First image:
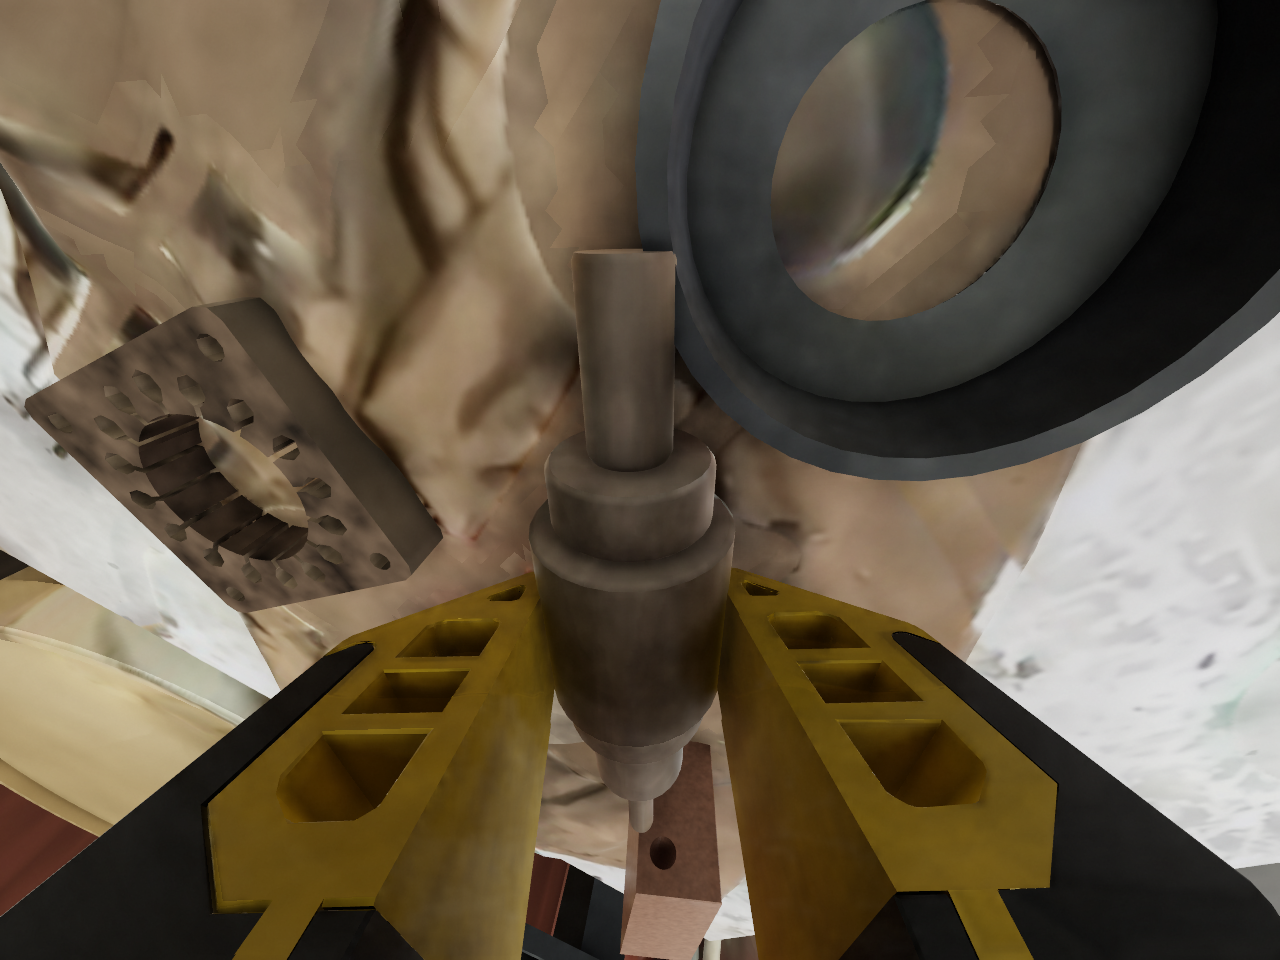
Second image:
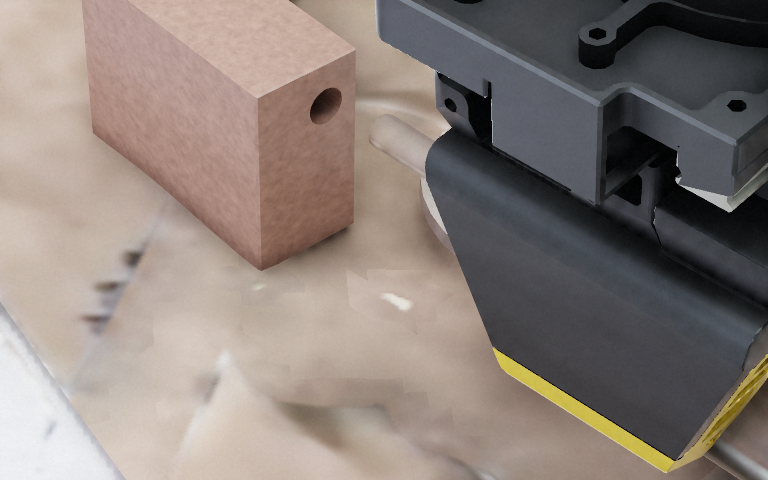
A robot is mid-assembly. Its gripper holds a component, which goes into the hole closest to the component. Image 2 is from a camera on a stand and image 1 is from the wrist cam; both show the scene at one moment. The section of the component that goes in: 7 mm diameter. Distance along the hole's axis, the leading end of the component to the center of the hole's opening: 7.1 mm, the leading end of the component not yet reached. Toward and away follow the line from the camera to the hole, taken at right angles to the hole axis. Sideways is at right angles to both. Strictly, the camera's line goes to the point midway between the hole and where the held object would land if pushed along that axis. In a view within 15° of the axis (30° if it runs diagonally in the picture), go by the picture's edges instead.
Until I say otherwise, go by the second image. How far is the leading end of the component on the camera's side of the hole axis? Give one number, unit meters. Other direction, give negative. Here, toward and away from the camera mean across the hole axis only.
-0.0082

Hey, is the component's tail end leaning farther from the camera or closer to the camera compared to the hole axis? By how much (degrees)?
Farther, 6°

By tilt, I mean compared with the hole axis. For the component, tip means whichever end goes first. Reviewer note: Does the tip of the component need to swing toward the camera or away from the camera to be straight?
The tip needs to swing 6° away from the camera.
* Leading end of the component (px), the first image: (641, 819)
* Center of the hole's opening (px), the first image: (663, 852)
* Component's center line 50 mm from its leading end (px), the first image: (638, 711)
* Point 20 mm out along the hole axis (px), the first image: (672, 821)
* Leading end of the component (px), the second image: (380, 129)
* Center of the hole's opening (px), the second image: (325, 106)
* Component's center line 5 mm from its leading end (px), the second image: (400, 141)
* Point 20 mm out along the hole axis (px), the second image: (396, 158)
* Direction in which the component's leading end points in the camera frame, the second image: [-0.74, -0.48, 0.47]
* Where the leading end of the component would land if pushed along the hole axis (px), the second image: (355, 110)
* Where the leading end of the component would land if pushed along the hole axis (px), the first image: (638, 830)

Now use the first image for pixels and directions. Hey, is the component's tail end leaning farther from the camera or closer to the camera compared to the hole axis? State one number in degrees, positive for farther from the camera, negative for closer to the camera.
0

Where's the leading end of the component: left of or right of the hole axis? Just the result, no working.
Left
